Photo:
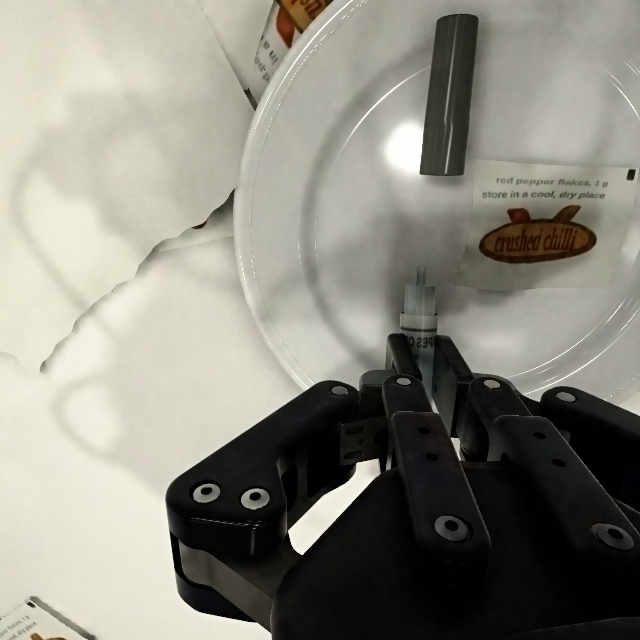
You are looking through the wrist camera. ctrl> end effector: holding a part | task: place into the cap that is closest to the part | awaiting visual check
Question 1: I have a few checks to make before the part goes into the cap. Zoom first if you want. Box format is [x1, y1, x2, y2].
[260, 130, 540, 410]
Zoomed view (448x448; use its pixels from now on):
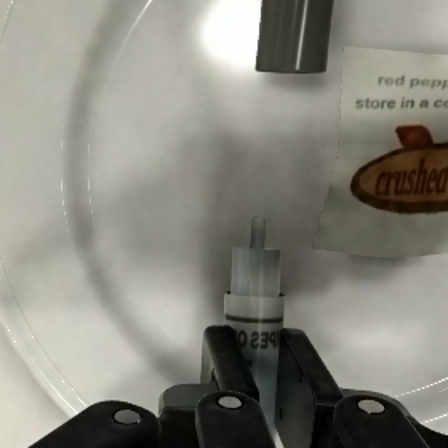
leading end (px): (258, 215)
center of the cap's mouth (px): (290, 72)
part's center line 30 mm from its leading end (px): (252, 340)
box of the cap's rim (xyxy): [262, 70, 318, 73]
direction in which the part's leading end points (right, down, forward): [0.02, -0.99, -0.13]
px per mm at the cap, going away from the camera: 0.2
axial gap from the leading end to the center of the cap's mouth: 32 mm
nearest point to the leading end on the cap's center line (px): (275, 217)
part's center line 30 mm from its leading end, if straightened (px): (247, 332)
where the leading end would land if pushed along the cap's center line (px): (272, 71)
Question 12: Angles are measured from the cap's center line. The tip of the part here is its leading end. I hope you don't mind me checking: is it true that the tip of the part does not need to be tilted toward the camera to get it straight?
No
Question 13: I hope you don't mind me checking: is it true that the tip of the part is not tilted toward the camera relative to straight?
Yes
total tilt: 12.9 deg
